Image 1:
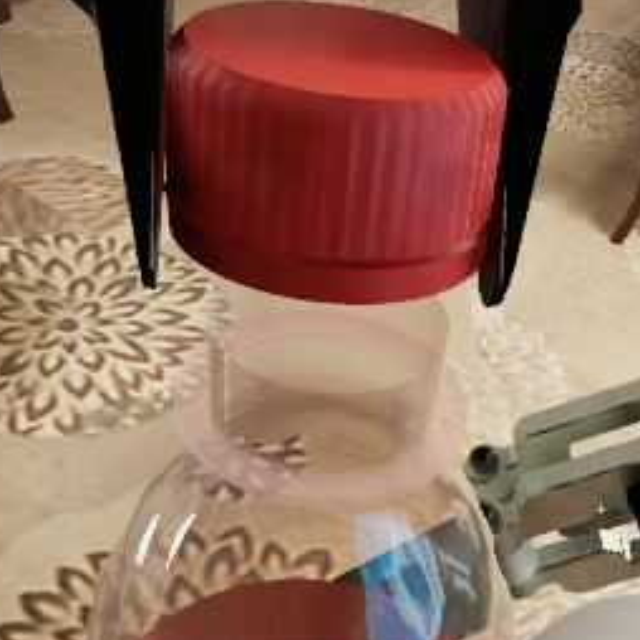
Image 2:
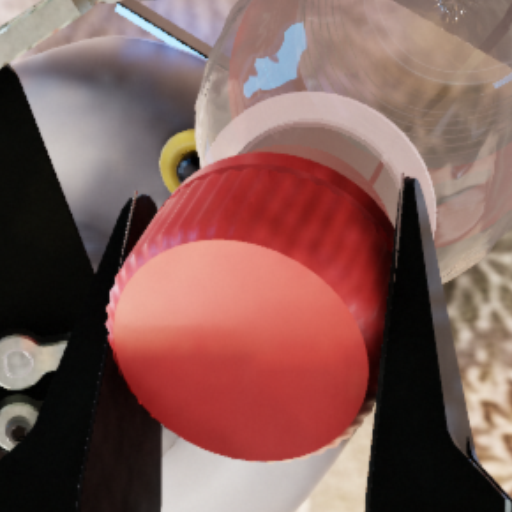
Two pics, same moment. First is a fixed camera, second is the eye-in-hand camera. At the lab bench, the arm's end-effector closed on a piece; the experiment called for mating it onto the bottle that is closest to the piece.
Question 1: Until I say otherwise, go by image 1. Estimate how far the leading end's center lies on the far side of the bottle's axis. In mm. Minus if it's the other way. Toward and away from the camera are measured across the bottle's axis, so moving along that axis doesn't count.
-0.1
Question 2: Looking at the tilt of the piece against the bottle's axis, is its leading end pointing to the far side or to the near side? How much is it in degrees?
Near side, 7°
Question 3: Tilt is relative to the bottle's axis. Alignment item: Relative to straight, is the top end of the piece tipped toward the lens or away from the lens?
The top end is tipped 7° away from the lens.
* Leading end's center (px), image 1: (329, 230)
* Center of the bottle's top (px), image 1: (324, 394)
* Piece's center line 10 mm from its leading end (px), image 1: (336, 129)
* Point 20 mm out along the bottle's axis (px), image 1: (337, 238)
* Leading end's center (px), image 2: (277, 273)
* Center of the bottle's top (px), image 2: (311, 214)
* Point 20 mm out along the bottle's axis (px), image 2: (273, 270)
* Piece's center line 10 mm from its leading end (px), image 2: (256, 318)
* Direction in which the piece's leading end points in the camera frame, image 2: [0.27, -0.48, 0.84]
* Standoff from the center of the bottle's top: 20.9 mm
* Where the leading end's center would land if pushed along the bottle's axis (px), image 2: (317, 213)
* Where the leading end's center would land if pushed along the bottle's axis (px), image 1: (317, 394)
